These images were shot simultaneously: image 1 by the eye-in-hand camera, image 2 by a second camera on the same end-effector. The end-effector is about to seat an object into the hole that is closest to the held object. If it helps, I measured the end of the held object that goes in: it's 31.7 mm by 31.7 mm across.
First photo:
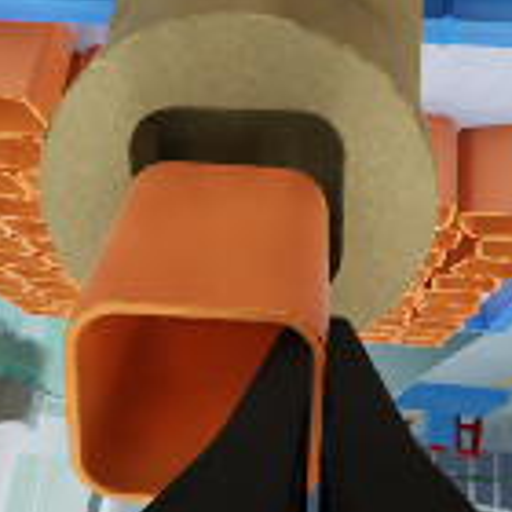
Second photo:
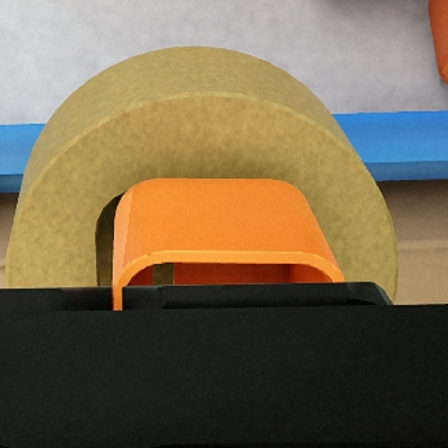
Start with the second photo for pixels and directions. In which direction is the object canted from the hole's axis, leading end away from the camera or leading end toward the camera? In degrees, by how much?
Away, 1 degree
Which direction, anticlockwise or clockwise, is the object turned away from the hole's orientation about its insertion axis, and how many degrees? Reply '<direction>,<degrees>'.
clockwise,2
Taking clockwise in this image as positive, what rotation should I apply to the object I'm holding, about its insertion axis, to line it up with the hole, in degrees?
-2°
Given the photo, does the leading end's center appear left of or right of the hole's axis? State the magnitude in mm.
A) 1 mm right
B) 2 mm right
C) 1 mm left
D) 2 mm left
B
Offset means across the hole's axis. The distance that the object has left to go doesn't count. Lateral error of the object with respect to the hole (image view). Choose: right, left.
Right
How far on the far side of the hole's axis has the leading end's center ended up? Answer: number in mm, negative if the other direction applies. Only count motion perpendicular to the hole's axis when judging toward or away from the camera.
-5
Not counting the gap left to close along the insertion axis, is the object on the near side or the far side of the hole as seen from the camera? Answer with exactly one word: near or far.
near
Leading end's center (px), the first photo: [227, 245]
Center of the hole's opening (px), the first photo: [237, 205]
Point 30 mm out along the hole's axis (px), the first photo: [212, 325]
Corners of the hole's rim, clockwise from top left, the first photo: [125, 105], [347, 111], [340, 297], [137, 290]
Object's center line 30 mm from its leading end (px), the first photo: [200, 382]
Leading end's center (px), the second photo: [209, 266]
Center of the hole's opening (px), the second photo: [200, 284]
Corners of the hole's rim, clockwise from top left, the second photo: [93, 190], [307, 183], [301, 373], [100, 378]
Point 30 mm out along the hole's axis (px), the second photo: [214, 365]
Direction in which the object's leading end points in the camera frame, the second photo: [0.05, -0.38, 0.93]
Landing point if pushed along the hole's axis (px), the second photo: [207, 256]
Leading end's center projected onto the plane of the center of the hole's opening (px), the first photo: [230, 231]
